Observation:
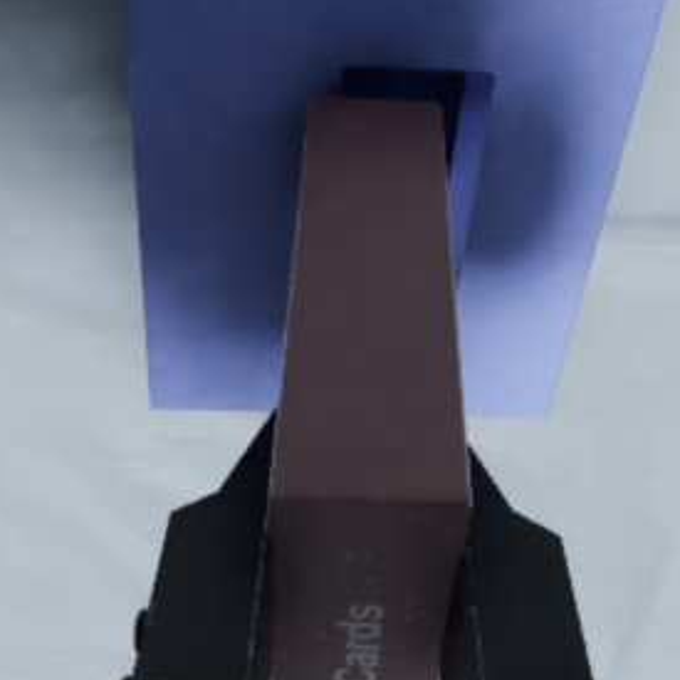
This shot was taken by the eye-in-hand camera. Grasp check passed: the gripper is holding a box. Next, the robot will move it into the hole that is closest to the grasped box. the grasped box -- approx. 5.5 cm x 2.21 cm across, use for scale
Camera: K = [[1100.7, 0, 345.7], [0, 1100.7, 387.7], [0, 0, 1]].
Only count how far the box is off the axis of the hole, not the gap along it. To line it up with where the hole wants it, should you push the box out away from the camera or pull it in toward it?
Pull in

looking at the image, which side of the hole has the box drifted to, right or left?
left

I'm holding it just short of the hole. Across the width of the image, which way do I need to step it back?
To the right.

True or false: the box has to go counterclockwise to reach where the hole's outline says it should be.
False.

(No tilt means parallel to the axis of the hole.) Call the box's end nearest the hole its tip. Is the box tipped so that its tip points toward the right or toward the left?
Its tip points toward the right.

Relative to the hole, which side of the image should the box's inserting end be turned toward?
Left
